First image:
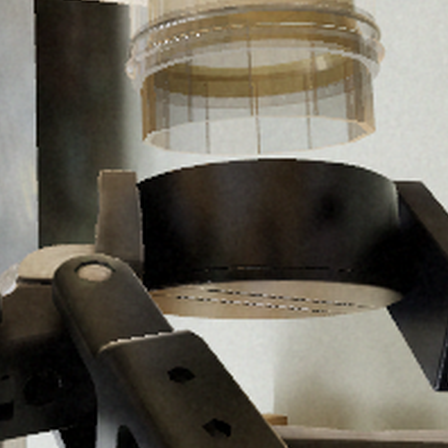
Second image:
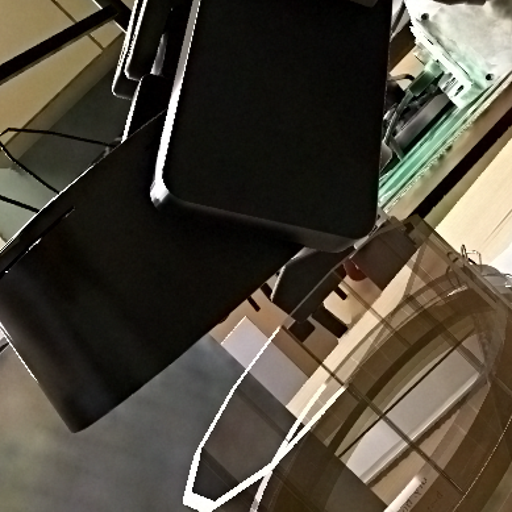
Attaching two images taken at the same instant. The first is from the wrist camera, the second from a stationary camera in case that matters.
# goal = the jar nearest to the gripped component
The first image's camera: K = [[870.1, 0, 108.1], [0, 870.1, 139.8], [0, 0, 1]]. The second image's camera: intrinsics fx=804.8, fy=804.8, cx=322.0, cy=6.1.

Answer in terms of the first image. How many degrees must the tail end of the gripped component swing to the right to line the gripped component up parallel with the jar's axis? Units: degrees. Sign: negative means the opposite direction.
0

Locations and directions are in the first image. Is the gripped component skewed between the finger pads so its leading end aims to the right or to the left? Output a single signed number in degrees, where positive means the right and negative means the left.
-1

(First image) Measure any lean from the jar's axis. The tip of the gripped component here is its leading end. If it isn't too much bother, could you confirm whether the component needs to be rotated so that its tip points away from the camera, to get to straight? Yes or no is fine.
No

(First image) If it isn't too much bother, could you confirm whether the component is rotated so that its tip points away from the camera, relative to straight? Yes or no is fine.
Yes

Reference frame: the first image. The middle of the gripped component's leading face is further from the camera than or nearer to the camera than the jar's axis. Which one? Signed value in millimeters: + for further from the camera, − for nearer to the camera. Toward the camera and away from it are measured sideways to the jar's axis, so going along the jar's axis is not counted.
-0.3

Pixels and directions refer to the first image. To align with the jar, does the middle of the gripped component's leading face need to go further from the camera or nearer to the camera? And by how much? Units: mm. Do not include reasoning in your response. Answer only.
Further, 0.3 mm
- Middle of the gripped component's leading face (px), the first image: [257, 197]
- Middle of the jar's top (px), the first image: [256, 138]
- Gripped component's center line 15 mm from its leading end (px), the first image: [261, 276]
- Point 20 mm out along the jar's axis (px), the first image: [261, 243]
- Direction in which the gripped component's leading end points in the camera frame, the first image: [0.01, -0.95, 0.32]
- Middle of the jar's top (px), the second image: [307, 346]
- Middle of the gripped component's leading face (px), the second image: [242, 282]
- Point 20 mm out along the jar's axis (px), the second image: [192, 234]
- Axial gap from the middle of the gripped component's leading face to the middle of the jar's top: 11.3 mm
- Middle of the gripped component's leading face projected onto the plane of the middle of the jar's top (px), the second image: [307, 345]
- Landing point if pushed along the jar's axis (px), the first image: [254, 138]
